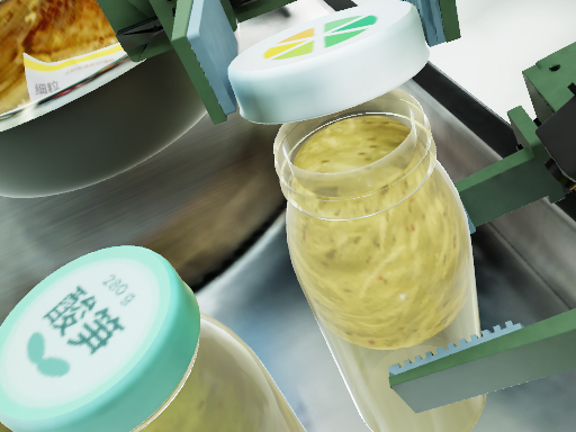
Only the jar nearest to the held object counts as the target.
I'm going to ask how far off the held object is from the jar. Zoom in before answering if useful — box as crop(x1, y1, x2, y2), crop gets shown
crop(190, 0, 490, 300)
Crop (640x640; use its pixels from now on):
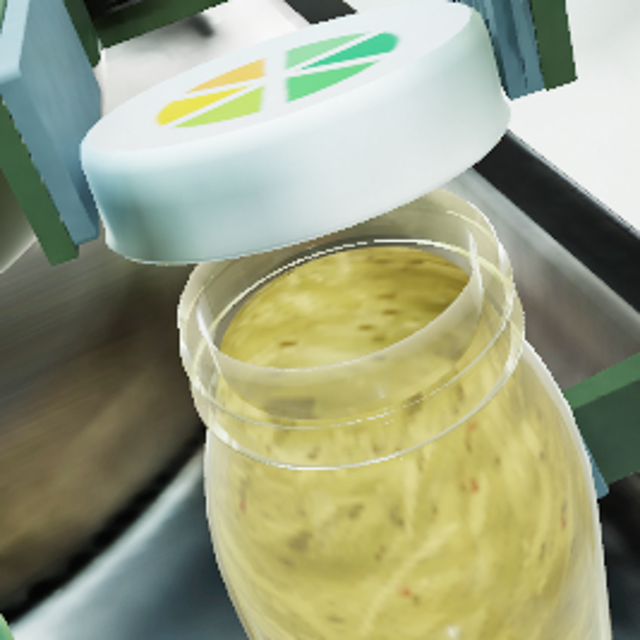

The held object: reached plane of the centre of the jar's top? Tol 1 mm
no
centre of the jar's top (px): [329, 270]
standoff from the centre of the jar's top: 16 mm
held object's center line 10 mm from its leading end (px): [279, 96]
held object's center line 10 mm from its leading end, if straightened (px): [281, 103]
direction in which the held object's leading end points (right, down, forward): [0.31, 0.83, 0.46]

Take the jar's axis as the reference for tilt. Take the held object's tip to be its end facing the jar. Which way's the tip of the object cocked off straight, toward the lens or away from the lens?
Toward

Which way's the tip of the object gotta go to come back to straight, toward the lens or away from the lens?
Away

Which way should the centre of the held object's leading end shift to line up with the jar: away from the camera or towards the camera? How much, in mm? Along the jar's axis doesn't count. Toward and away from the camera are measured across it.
away, 1 mm

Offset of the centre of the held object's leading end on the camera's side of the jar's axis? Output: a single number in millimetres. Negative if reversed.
+1

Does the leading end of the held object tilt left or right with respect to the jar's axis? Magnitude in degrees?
0°

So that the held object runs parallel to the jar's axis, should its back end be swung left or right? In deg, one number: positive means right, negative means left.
0
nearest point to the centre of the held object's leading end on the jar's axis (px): [301, 170]
